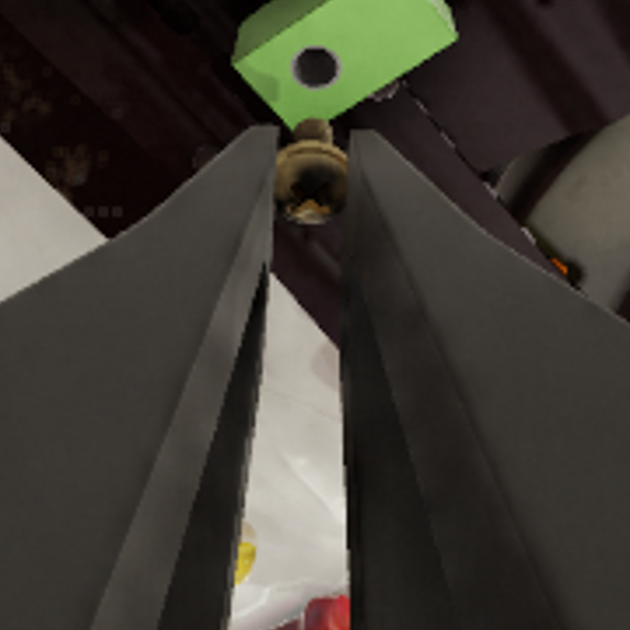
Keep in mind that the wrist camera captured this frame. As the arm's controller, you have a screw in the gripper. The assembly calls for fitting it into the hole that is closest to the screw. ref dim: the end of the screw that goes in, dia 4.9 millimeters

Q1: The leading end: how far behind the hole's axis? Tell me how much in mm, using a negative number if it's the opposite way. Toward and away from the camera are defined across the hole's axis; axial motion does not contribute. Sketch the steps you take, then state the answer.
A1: Leading end at (313, 131), hole at (315, 68)
Gap along the axis ≈ 6.8 mm
Pushed straight in, it lands at (314, 102)
Its miss has a component of 34.8 px away from the viewer
Scale that way ≈ 6.54 px/mm
Offset = 34.8 / 6.54 = 5.3 mm
=> 5.3
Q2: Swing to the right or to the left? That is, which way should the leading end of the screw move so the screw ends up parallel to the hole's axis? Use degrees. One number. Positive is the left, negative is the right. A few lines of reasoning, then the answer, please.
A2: Leading end at (313, 131)
10 mm back along its center line: (310, 182)
If it were straight, that would be at (310, 181)
The difference has a component of 0.2 px to the right
At about 8.79 px/mm, that's 0.2 / 8.79 = 0.0 mm
Its tail end leans asin(0.0 / 10) = 0° that way
=> 0
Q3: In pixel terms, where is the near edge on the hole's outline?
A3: (316, 48)
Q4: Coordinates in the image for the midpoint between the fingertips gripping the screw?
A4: (310, 174)
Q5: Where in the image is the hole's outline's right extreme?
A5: (337, 68)
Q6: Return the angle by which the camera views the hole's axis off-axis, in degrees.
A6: 29°
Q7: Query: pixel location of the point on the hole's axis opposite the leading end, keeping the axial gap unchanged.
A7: (314, 95)
